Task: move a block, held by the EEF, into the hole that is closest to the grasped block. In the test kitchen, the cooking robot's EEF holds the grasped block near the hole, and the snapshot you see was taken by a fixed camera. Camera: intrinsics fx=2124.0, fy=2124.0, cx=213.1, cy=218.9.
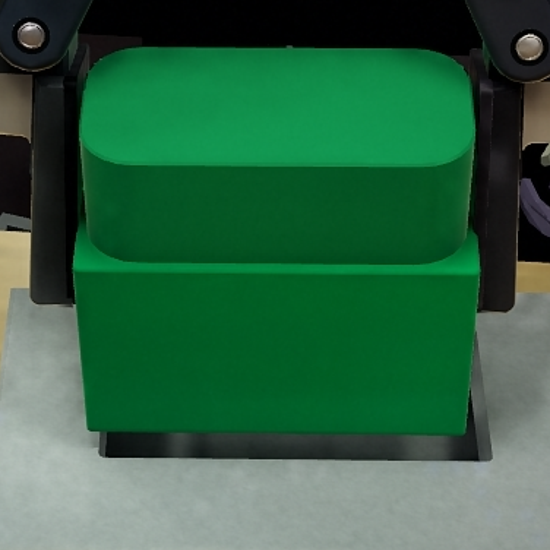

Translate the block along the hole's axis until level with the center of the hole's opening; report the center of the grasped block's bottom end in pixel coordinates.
(275, 394)
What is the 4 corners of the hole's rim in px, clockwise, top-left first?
(108, 324), (476, 327), (493, 461), (98, 457)
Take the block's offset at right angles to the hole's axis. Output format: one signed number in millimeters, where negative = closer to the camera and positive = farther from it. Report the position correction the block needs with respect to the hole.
1.1
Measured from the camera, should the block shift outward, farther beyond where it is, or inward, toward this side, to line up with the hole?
Outward
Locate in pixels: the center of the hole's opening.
(293, 390)
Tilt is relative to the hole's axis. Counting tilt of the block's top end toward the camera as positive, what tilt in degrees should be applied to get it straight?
-5°
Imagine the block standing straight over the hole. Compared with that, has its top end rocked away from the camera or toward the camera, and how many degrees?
Toward the camera, 5 degrees.
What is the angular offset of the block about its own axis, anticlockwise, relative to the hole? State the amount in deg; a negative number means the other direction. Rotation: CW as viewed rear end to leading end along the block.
-1
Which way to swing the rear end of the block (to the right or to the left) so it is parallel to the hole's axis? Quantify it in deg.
right, 1°
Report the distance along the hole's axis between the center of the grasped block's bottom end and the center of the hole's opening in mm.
6.5 mm
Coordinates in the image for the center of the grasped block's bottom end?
(276, 365)
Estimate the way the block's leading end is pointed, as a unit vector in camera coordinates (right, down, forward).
[0.02, 0.73, 0.68]
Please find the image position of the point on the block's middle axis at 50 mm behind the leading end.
(276, 144)
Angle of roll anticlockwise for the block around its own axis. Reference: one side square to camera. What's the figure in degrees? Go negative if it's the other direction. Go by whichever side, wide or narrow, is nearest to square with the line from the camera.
0
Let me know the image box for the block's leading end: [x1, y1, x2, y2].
[86, 299, 465, 436]
